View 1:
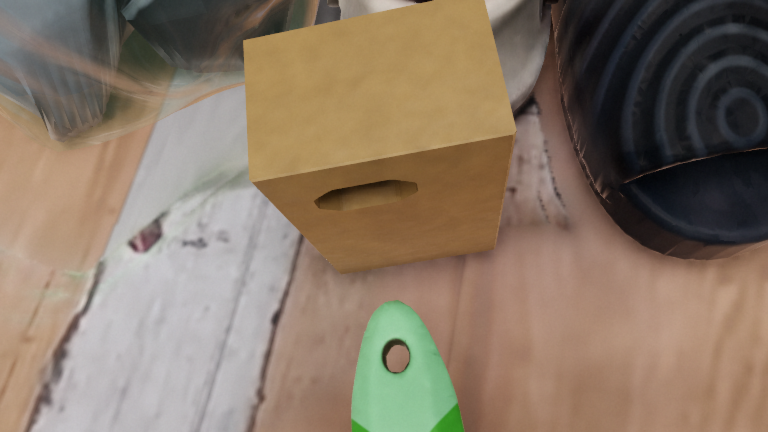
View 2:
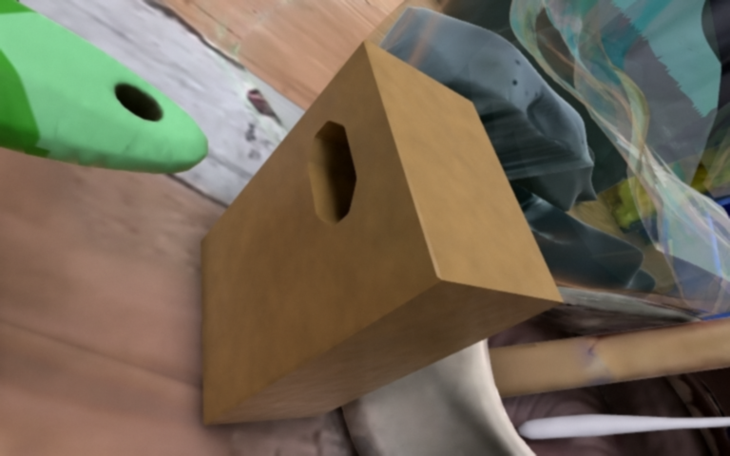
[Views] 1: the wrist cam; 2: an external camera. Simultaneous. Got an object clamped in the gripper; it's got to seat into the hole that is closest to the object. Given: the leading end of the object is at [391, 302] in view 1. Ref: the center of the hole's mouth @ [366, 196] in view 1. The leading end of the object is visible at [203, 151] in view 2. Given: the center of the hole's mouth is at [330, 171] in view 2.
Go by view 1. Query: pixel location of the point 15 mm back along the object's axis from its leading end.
[398, 357]
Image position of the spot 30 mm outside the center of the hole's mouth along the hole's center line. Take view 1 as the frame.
[379, 299]
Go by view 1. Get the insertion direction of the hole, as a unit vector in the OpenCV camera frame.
[-0.13, -0.93, 0.35]
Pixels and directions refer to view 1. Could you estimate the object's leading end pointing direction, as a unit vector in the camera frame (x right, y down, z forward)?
[-0.11, -0.87, 0.49]
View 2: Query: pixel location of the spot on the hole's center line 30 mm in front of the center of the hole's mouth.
[213, 132]
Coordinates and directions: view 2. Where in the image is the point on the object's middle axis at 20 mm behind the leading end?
[101, 109]
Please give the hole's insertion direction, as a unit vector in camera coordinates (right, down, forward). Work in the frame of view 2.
[0.76, 0.19, 0.62]
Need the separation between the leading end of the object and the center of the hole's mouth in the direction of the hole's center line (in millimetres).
30.7
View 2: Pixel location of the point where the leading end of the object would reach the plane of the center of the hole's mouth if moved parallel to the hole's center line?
[323, 188]
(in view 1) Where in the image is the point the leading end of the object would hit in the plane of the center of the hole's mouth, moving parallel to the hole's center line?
[377, 199]
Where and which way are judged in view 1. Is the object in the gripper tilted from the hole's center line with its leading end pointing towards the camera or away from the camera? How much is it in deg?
9 degrees away
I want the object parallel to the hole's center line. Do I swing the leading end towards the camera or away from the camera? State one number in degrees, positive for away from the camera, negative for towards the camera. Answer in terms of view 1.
-9
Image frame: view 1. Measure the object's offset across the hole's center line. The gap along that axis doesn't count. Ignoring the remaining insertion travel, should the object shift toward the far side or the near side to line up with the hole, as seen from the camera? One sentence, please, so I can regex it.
It should shift toward the near side.
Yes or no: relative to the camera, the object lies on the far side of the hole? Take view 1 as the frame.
Yes
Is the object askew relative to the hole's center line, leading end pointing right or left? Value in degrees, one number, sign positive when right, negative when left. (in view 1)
1
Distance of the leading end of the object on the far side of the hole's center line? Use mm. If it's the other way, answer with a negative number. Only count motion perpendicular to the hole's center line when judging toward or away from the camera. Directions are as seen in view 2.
0.6
